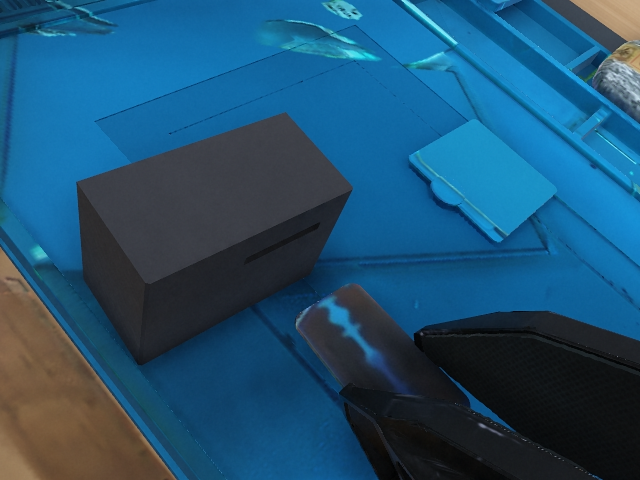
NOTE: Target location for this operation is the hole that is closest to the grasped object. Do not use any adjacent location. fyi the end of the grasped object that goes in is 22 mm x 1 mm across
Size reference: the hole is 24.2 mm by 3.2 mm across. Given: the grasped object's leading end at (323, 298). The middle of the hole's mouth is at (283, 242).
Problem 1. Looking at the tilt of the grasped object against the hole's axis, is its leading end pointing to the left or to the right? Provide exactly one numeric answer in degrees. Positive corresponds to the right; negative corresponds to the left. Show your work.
Leading end at (323, 298)
20 mm back along its center line: (379, 364)
If it were straight, that would be at (377, 366)
The difference has a component of 2.3 px to the right
At about 4.51 px/mm, that's 2.3 / 4.51 = 0.5 mm
Its rear end leans asin(0.5 / 20) = 1° that way, so its leading end points to the left
=> -1

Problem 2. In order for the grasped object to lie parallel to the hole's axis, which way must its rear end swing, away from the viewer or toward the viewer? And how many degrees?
Away, 3°

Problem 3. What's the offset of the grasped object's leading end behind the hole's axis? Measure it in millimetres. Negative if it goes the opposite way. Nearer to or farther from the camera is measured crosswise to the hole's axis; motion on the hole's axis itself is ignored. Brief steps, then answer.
Leading end at (323, 298), hole at (283, 242)
Gap along the axis ≈ 18.8 mm
Pushed straight in, it lands at (276, 239)
Its miss has a component of 6.9 px toward the viewer
Scale that way ≈ 1.45 px/mm
Offset = 6.9 / 1.45 = 4.8 mm
=> -4.8

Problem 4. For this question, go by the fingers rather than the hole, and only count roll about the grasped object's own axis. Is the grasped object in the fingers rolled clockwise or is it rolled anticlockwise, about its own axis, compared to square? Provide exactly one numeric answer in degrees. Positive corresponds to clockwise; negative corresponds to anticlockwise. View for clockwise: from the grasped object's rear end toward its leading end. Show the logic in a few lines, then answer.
Across its leading end, its midline runs from (290, 317) to (352, 280)
Square in the fingers, that would run from (290, 317) to (352, 280)
So it's rolled about 0°
=> 0

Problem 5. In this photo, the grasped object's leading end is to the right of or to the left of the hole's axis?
Left

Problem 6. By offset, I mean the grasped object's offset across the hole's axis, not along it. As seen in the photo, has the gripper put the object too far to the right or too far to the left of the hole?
It has put it too far to the left.
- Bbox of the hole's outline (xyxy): [243, 221, 321, 265]
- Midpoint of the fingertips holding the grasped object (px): (383, 365)
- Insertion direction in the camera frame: [-0.61, -0.73, 0.32]
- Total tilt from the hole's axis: 3°
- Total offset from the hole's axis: 4.9 mm
